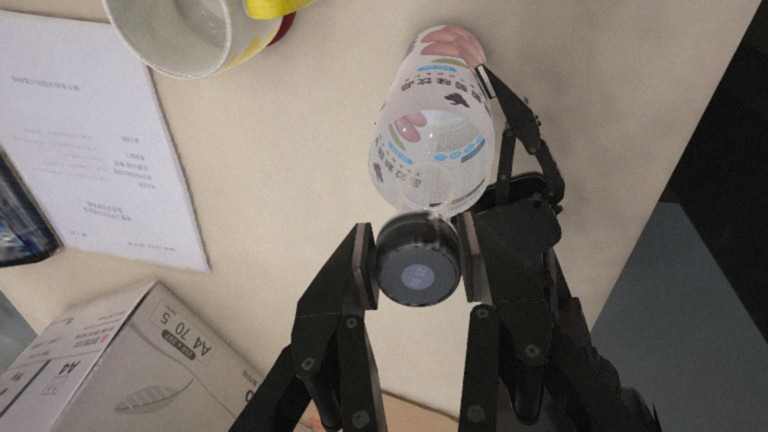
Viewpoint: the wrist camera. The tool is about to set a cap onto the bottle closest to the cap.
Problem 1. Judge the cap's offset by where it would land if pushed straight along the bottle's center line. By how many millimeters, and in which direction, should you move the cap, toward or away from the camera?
5 mm away from the camera
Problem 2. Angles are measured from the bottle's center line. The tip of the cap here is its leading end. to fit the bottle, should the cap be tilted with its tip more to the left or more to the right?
right
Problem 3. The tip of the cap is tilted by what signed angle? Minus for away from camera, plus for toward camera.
-8°
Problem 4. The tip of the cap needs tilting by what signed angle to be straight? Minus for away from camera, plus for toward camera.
+8°
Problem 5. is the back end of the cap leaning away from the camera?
no
